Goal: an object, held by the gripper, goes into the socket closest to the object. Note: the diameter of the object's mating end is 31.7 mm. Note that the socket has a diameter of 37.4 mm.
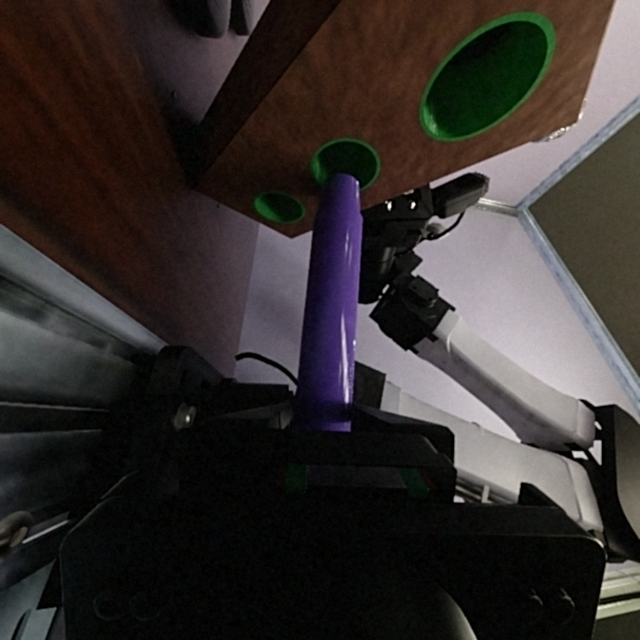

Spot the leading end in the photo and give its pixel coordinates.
(340, 186)
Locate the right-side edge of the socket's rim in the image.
(376, 171)
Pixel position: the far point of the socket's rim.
(343, 192)
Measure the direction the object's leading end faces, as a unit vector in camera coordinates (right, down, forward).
[0.08, -0.99, 0.07]
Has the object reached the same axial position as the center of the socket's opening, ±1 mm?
yes
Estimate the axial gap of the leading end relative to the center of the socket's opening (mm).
0.9
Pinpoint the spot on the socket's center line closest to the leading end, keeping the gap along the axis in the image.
(344, 172)
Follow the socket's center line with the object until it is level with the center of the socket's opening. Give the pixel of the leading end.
(340, 185)
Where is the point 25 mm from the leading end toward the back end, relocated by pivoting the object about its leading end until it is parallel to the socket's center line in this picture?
(338, 223)
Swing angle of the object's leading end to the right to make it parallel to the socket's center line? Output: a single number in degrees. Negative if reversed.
-1
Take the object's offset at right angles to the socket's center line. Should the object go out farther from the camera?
No
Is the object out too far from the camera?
Yes
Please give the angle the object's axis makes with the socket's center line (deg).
1
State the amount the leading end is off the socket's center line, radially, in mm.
12.0
